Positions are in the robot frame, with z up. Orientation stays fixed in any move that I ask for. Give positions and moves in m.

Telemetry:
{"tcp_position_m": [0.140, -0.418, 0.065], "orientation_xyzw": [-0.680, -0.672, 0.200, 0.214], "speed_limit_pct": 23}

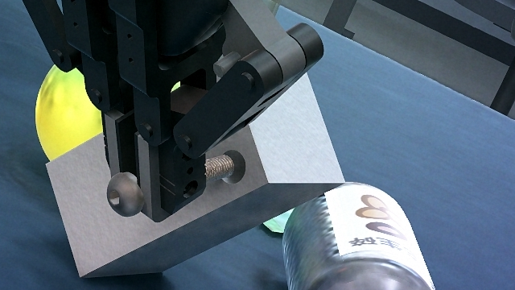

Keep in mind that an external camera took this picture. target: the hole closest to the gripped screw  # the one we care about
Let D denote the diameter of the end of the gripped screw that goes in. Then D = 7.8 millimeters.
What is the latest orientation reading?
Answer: [-0.680, -0.672, 0.200, 0.214]
